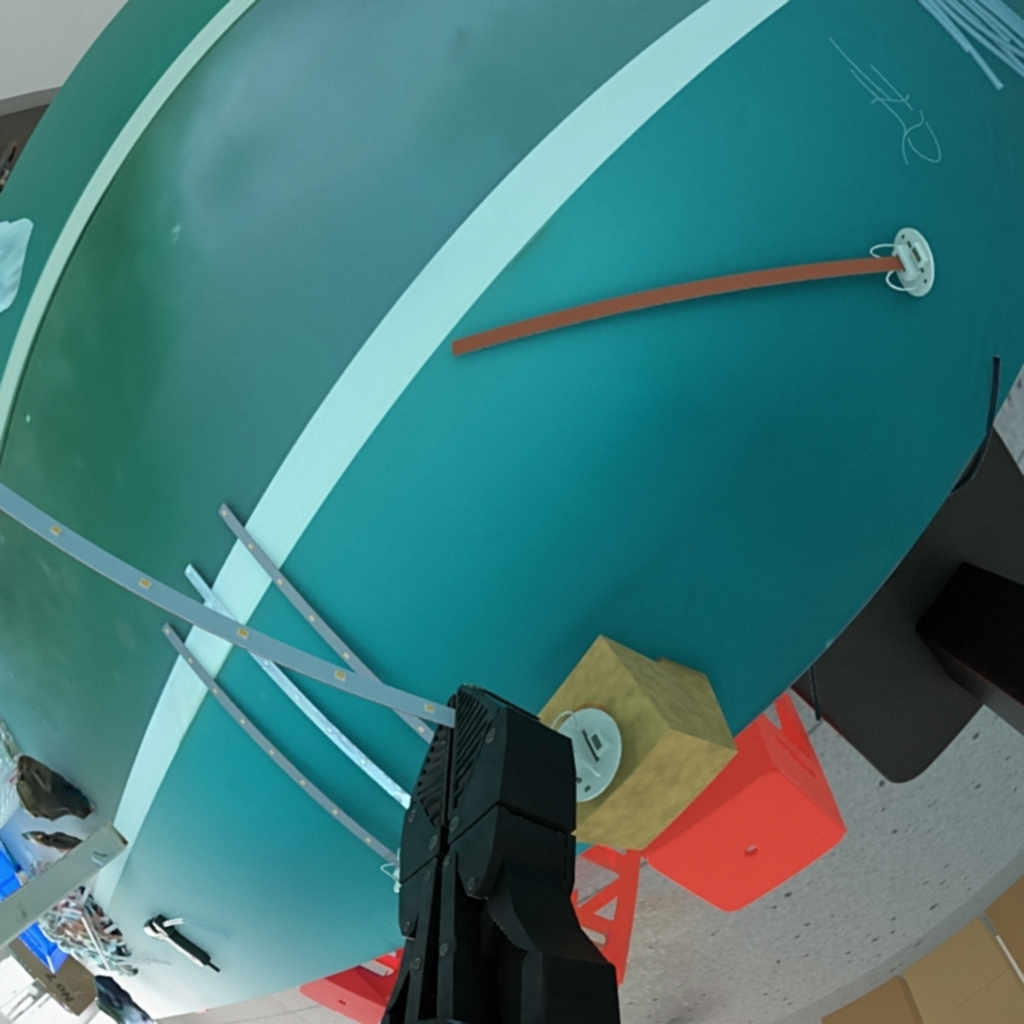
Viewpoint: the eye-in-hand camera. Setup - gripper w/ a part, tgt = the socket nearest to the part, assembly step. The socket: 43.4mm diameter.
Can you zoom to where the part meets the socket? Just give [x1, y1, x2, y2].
[60, 424, 660, 1024]
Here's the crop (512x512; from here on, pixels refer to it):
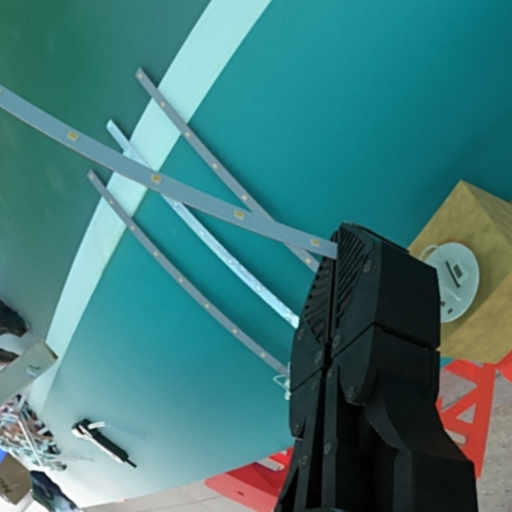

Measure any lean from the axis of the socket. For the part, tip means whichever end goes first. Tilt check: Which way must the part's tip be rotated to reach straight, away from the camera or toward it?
The tip must be rotated 5° toward the camera.

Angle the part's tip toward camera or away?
toward

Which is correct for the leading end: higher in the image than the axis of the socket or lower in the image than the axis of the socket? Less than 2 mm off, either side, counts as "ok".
Lower

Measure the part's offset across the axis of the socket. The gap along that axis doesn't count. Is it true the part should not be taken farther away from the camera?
No

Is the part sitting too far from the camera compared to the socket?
No

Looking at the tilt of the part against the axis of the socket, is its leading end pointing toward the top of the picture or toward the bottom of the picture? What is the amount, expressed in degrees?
Up, 2°

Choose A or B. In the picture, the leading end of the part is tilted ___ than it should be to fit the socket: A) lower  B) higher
B
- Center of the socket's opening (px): [444, 273]
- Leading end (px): [447, 282]
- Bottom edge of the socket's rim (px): [431, 309]
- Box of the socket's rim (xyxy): [419, 237, 472, 310]
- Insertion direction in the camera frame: [0.81, 0.48, 0.35]
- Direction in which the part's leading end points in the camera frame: [0.77, 0.46, 0.43]
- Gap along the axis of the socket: 11.4 mm
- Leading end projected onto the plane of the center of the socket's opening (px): [463, 287]
